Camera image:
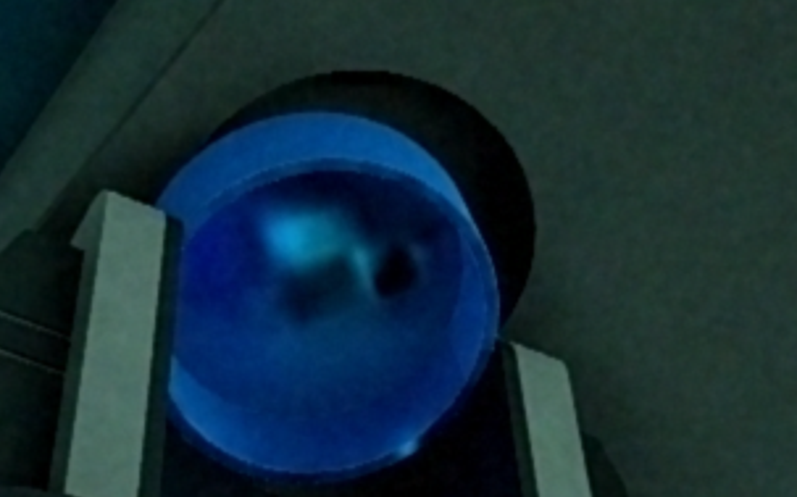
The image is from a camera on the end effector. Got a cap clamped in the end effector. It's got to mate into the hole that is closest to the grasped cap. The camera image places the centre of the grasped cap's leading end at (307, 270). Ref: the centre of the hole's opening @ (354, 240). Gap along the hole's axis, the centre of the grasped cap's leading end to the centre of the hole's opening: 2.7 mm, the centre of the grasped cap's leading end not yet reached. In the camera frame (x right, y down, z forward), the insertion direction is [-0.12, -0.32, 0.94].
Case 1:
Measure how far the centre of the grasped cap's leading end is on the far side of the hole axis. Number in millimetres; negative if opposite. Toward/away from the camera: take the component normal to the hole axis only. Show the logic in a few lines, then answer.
Leading end at (307, 270), hole at (354, 240)
Gap along the axis ≈ 2.7 mm
Pushed straight in, it lands at (305, 256)
Its miss has a component of 9.5 px farther from the camera
Scale that way ≈ 10.09 px/mm
Offset = 9.5 / 10.09 = 0.9 mm
=> 0.9
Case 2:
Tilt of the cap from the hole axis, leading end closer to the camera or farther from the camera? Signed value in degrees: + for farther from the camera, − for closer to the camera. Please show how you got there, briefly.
If it were straight, the cap would be seen about 27° from end-on
It's seen about 26° from end-on
Its back end leans 27 - 26 = 1° closer to the camera, so its leading end points farther from the camera
=> 1
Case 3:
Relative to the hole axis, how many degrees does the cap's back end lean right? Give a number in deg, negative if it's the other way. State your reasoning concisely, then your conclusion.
Leading end at (307, 270)
10 mm back along its center line: (322, 321)
If it were straight, that would be at (312, 325)
The difference has a component of 10.0 px right
At about 12.02 px/mm, that's 10.0 / 12.02 = 0.8 mm
Its back end leans asin(0.8 / 10) = 5° that way, so its leading end points left
=> 5
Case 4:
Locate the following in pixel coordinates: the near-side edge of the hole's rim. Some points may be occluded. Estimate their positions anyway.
(334, 71)
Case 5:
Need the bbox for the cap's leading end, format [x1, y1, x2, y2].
[135, 111, 474, 422]
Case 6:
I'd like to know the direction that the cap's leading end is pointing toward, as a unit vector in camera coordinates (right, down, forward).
[-0.20, -0.29, 0.94]
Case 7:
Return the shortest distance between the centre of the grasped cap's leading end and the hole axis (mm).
4.6 mm
